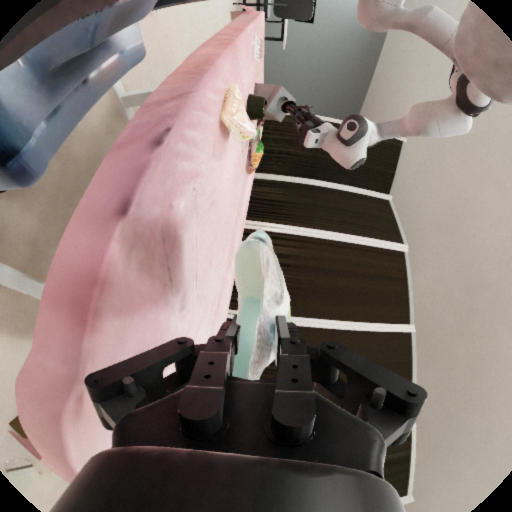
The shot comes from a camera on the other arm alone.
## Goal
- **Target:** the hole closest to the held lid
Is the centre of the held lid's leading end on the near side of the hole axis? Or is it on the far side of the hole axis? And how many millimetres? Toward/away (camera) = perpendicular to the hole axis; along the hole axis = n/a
Unclear from this view: somewhere between 4.0 mm to the near side and 20.0 mm to the far side. A closer look or another angle would help.
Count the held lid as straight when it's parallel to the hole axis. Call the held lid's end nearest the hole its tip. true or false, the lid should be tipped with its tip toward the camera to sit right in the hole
true
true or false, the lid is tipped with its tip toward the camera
false
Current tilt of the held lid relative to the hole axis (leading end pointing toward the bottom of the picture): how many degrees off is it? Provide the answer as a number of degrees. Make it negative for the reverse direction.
-22
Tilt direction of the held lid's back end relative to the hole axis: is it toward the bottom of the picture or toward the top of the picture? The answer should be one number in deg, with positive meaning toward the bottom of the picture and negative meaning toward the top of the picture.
22
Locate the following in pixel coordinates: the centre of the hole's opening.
[282, 104]
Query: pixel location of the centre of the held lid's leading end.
[287, 105]
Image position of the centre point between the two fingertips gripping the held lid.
[290, 108]
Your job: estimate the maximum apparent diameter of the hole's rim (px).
16
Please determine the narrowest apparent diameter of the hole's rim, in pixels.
12
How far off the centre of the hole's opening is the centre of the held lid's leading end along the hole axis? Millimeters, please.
Hard to tell at this size: probably 0 to 59 mm. A closer look would settle it.
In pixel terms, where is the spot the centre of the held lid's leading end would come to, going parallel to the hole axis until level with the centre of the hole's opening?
[282, 103]
